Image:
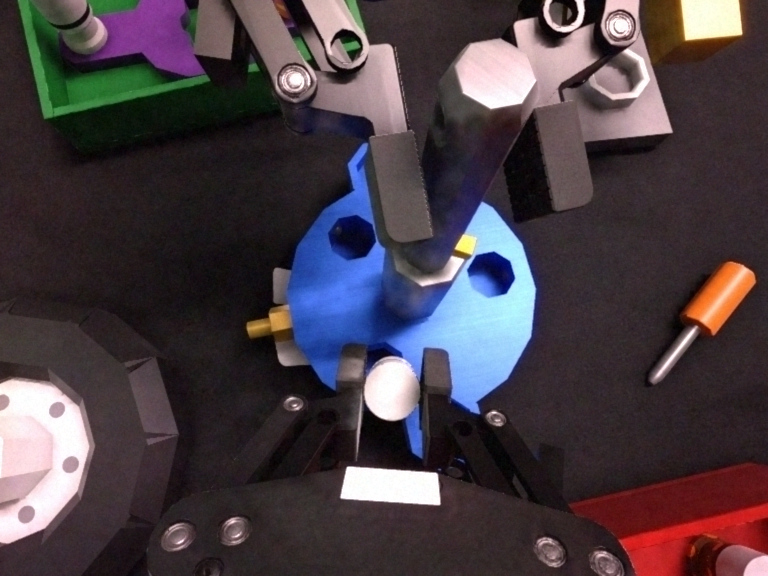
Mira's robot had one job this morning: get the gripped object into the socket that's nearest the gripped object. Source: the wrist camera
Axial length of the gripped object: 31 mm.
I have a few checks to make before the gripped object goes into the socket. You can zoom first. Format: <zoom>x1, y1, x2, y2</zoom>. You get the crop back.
<zoom>340, 330, 470, 460</zoom>
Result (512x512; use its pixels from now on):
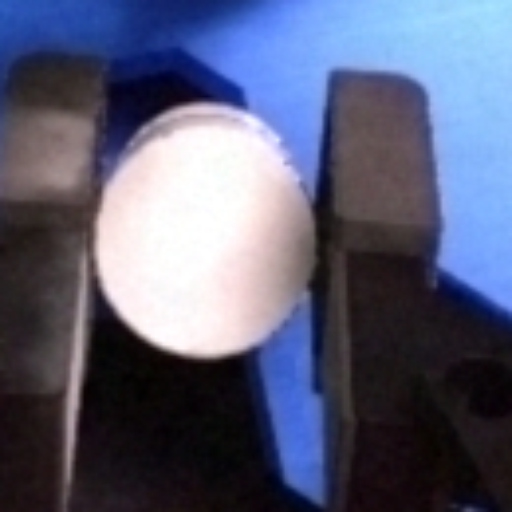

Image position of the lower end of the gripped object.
(205, 198)

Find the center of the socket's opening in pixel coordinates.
(159, 147)

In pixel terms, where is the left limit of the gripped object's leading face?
(111, 197)

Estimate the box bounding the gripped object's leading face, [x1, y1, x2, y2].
[111, 103, 300, 293]

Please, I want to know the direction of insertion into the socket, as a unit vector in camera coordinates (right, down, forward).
[-0.03, 0.25, 0.97]

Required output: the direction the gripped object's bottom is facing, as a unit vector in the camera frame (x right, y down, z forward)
[0.02, 0.08, 1.00]

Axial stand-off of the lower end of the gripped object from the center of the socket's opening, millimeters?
Can't tell exactly when looking along the axis: about 0 to 12 mm. A side view would settle it.

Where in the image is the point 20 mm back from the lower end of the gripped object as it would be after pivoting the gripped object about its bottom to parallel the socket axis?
(218, 184)

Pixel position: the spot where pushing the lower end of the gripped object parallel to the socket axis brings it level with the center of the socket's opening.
(204, 199)

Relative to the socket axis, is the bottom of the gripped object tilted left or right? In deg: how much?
3.0° right

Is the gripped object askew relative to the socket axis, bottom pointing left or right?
Right

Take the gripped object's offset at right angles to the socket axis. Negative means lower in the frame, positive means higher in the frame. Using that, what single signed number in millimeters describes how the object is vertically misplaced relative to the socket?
-5 mm

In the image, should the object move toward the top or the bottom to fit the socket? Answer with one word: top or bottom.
top

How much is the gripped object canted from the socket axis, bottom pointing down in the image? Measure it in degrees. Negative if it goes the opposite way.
-9.6

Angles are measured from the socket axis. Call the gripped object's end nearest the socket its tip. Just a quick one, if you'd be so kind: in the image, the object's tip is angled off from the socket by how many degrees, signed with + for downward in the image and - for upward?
-9.6°

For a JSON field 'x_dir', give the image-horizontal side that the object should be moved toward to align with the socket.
left
